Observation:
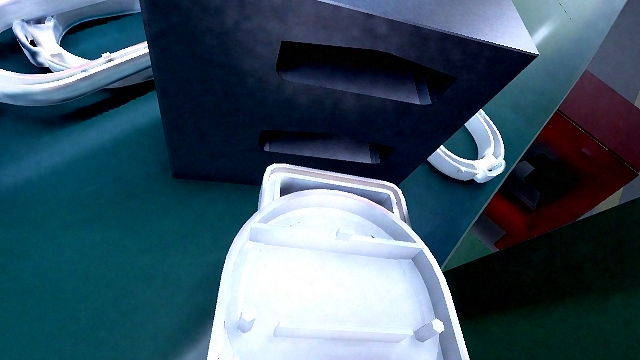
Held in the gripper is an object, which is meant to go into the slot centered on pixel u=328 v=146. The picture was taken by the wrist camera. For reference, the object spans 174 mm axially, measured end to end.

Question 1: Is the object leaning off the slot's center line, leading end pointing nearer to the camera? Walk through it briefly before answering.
If it were straight, the object would be seen about 62° from end-on
It's seen about 50° from end-on
Its rear end leans 62 - 50 = 12° nearer to the camera, so its leading end points further from the camera
Answer: No
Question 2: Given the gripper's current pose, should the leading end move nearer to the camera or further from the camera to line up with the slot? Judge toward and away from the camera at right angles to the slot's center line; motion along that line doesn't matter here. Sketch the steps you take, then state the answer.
Leading end at [331, 182], slot at [328, 146]
Gap along the axis ≈ 27.0 mm
Pushed straight in, it lands at [327, 121]
Its miss has a component of 25.5 px nearer to the camera
Scale that way ≈ 1.43 px/mm
Offset = 25.5 / 1.43 = 17.8 mm
Answer: Further
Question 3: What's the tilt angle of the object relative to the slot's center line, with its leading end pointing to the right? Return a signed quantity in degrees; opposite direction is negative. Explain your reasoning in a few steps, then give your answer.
Leading end at [331, 182]
50 mm back along its center line: [342, 334]
If it were straight, that would be at [343, 340]
The difference has a component of 1.1 px to the left
At about 3.76 px/mm, that's 1.1 / 3.76 = 0.3 mm
Its rear end leans asin(0.3 / 50) = 0° that way
Answer: 0
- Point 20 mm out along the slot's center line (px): [331, 187]
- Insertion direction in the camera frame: [-0.05, -0.88, 0.47]
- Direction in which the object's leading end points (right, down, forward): [-0.03, -0.76, 0.65]
